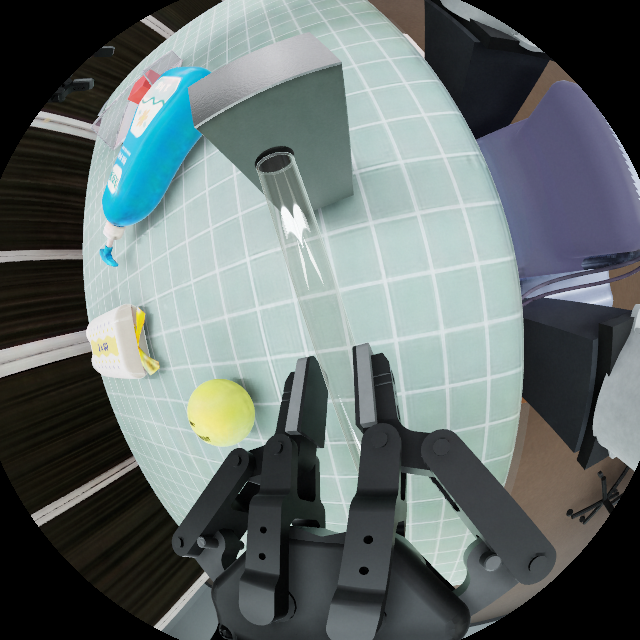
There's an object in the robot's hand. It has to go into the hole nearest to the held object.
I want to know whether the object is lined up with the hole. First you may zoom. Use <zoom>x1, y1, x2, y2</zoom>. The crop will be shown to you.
<zoom>210, 130, 410, 330</zoom>
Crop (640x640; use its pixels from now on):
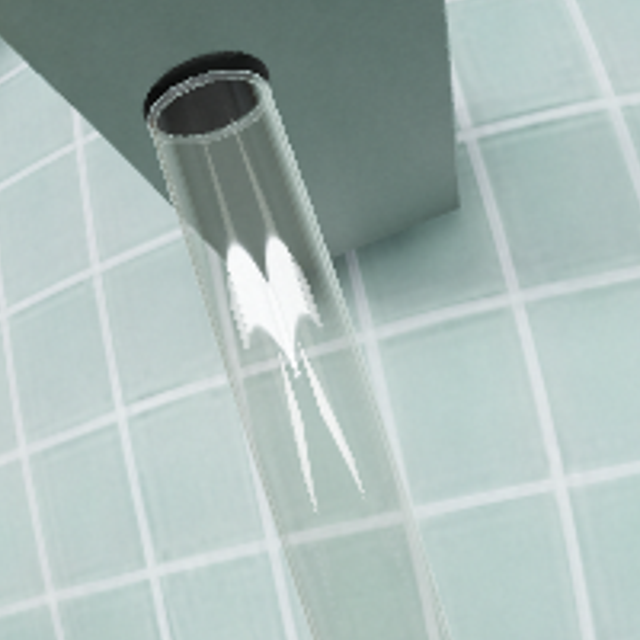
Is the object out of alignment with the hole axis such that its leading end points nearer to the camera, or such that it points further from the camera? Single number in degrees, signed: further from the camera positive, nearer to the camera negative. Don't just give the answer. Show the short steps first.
Leading end at (208, 105)
50 mm back along its center line: (305, 399)
If it were straight, that would be at (322, 386)
The difference has a component of 8.1 px further from the camera
At about 1.79 px/mm, that's 8.1 / 1.79 = 4.5 mm
Its back end leans asin(4.5 / 50) = 5° that way, so its leading end points nearer to the camera
=> -5
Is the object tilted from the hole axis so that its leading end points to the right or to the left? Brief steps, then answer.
Leading end at (208, 105)
50 mm back along its center line: (305, 399)
If it were straight, that would be at (322, 386)
The difference has a component of 20.9 px to the left
At about 7.32 px/mm, that's 20.9 / 7.32 = 2.9 mm
Its back end leans asin(2.9 / 50) = 3° that way, so its leading end points to the right
=> right
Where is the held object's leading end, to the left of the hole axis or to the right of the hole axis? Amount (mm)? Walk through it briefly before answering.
Leading end at (208, 105), hole at (206, 95)
Gap along the axis ≈ 3.3 mm
Pushed straight in, it lands at (202, 91)
Its miss has a component of 2.2 px to the left
Scale that way ≈ 6.47 px/mm
Offset = 2.2 / 6.47 = 0.3 mm
=> 0.3 mm left
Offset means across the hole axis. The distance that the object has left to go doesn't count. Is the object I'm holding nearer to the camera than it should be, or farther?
It's nearer than it should be.
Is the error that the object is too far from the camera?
No
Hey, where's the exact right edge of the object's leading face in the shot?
(270, 85)
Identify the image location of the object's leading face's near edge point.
(195, 75)
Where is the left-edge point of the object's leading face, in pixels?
(148, 128)
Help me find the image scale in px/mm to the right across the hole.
6.4
